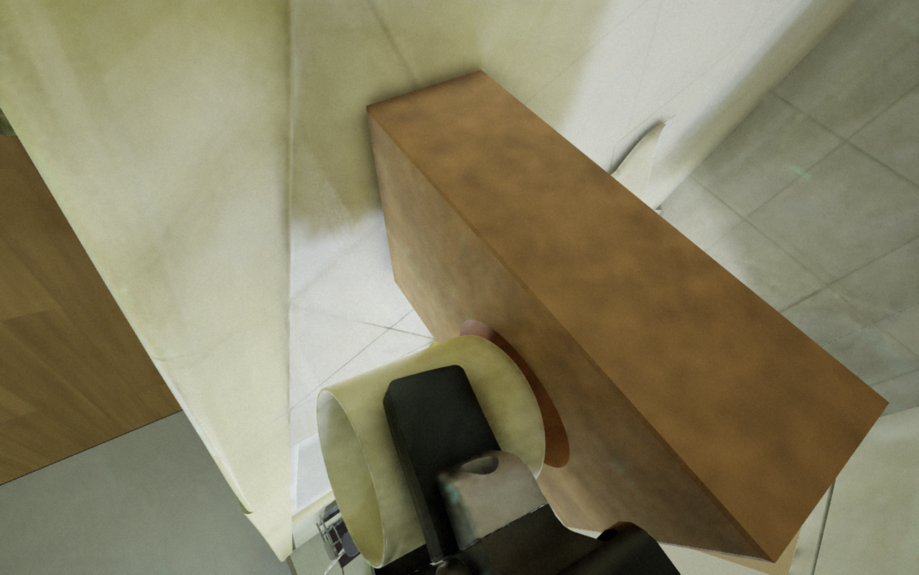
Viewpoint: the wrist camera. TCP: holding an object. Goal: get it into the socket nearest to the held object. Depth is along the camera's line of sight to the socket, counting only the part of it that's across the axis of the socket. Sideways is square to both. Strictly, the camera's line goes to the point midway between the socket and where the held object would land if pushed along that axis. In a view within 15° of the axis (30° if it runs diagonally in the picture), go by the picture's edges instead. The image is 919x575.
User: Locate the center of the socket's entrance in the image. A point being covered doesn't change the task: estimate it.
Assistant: (505, 392)
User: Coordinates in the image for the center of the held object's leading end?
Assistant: (484, 409)
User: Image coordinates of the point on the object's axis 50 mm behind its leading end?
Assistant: (352, 478)
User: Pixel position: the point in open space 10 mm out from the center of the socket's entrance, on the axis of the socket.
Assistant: (485, 407)
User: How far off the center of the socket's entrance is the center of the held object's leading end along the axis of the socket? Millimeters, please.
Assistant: 11.0 mm
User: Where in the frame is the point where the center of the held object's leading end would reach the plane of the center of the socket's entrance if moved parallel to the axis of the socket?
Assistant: (507, 393)
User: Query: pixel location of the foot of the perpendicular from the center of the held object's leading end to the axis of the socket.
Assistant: (482, 408)
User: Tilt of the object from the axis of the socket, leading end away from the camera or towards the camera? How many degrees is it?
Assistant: Away, 20°
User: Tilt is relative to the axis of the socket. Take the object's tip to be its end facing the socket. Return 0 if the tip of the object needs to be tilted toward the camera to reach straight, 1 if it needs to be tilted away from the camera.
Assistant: 0
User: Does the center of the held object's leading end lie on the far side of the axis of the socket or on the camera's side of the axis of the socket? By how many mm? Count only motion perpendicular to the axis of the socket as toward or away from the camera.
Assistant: Camera's side, 0.9 mm
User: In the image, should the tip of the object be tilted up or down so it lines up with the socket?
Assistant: up
